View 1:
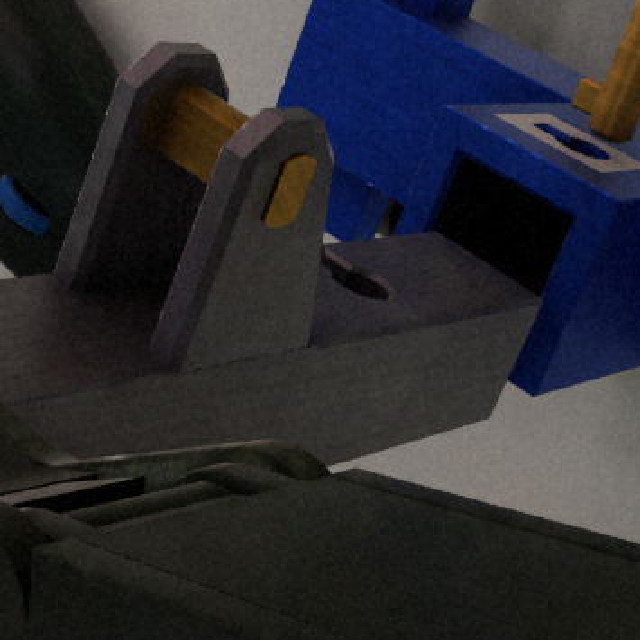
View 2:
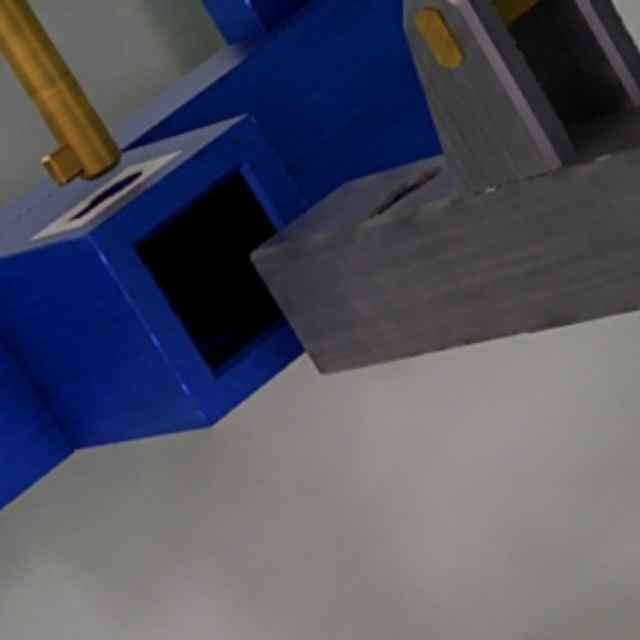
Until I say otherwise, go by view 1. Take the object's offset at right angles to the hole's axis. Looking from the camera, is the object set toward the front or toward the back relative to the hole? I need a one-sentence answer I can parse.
It is set toward the front.

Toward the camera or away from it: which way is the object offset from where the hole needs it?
Toward

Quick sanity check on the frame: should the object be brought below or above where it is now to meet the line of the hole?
Above

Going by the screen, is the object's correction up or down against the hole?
The correction is up on the screen.

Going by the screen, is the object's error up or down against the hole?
The error is down on the screen.
